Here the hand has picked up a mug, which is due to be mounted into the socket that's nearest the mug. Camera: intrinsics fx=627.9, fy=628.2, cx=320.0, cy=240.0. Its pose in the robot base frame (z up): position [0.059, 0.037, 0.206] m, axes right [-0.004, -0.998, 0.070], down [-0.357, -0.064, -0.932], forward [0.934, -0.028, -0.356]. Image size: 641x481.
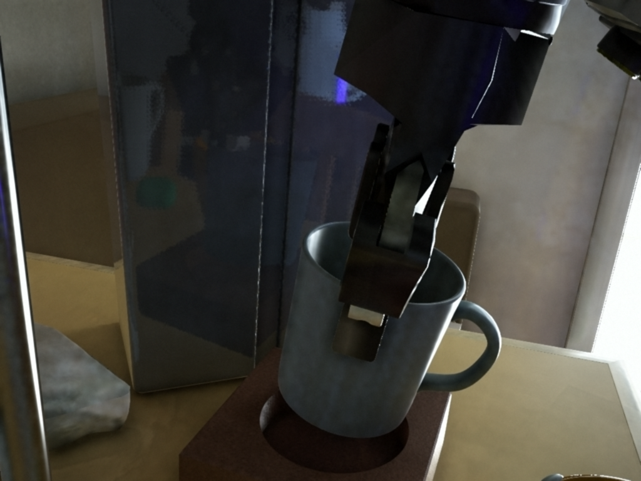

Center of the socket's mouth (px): (334, 420)
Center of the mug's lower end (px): (342, 390)
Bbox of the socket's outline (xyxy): [260, 378, 408, 472]
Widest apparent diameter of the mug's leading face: 134 px
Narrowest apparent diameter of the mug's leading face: 82 px
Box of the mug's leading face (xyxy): [278, 349, 406, 438]
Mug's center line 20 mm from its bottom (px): (351, 362)
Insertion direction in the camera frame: [-0.07, 0.93, 0.36]
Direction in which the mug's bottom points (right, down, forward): [-0.23, 0.88, 0.42]
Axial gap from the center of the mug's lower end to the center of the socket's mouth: 11.7 mm
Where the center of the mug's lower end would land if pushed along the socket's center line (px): (340, 406)

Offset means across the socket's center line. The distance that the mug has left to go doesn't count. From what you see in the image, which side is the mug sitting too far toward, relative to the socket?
The right

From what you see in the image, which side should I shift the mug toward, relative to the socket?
The left

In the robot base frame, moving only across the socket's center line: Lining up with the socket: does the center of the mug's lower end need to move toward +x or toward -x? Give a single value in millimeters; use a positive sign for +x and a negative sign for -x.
-13.6

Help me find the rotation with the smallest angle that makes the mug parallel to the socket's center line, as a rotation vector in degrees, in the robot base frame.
[-9, 4, 0]

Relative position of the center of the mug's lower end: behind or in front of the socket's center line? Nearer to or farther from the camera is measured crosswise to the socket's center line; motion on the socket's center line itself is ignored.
Behind

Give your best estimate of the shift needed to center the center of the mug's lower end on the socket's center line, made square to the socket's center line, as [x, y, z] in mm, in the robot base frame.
[-13.6, 4.1, 0.0]

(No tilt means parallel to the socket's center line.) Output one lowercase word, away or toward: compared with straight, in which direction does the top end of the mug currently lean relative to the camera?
toward

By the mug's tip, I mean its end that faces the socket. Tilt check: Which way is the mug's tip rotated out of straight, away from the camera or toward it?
The tip is rotated 4° away from the camera.

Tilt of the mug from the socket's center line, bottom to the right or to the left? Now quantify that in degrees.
Left, 10 degrees

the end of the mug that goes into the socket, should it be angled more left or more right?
right

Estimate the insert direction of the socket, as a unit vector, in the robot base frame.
[0.00, 0.00, -1.00]

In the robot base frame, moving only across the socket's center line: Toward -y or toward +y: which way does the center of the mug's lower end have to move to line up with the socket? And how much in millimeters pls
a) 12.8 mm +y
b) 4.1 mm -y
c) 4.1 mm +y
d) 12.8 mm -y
c
